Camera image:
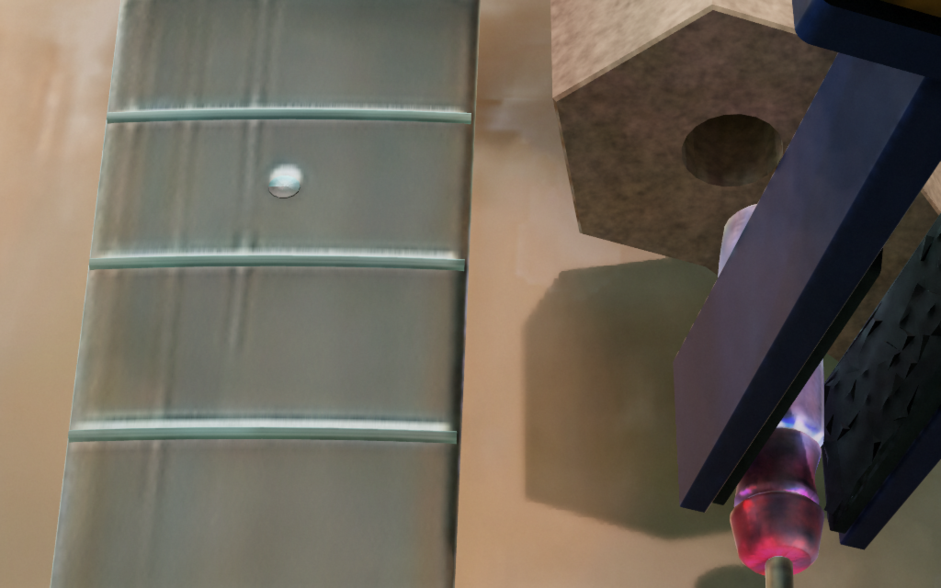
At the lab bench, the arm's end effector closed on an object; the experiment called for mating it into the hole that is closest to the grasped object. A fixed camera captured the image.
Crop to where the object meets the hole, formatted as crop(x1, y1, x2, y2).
crop(381, 10, 941, 570)
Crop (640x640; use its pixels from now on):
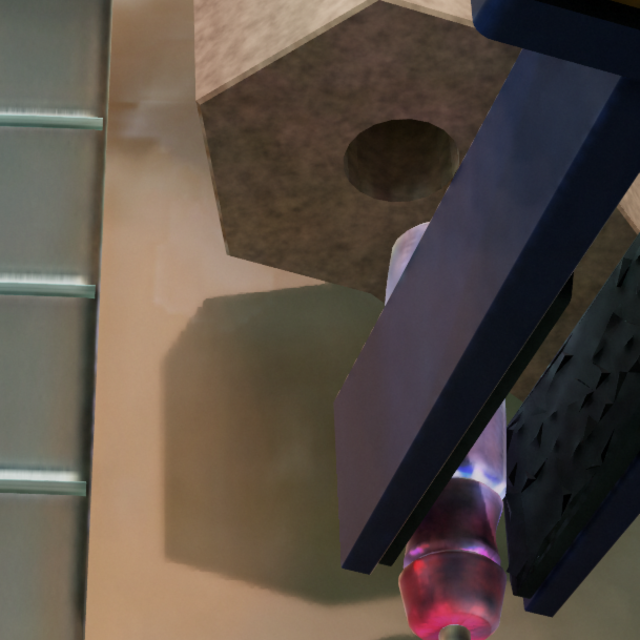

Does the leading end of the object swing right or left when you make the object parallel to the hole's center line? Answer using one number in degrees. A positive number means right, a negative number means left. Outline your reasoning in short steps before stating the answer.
Leading end at (439, 243)
50 mm back along its center line: (452, 580)
If it were straight, that would be at (467, 547)
The difference has a component of 18.1 px left
At about 8.46 px/mm, that's 18.1 / 8.46 = 2.1 mm
Its rear end leans asin(2.1 / 50) = 2° that way, so its leading end points right
So: -2

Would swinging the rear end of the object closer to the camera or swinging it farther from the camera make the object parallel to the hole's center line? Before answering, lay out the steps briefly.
Leading end at (439, 243)
50 mm back along its center line: (452, 580)
If it were straight, that would be at (467, 547)
The difference has a component of 34.8 px farther from the camera
At about 5.21 px/mm, that's 34.8 / 5.21 = 6.7 mm
Its rear end leans asin(6.7 / 50) = 8° that way, so its leading end points closer to the camera
So: Closer

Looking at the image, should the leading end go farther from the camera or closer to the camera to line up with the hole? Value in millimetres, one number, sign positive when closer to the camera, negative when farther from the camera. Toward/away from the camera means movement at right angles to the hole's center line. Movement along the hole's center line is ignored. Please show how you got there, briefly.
Leading end at (439, 243), hole at (401, 161)
Gap along the axis ≈ 18.6 mm
Pushed straight in, it lands at (430, 142)
Its miss has a component of 15.4 px closer to the camera
Scale that way ≈ 5.37 px/mm
Offset = 15.4 / 5.37 = 2.9 mm
So: -2.9
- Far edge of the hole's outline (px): (404, 201)
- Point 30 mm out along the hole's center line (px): (414, 326)
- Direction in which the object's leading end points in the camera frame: [0.03, -0.82, 0.57]
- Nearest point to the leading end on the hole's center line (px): (409, 261)
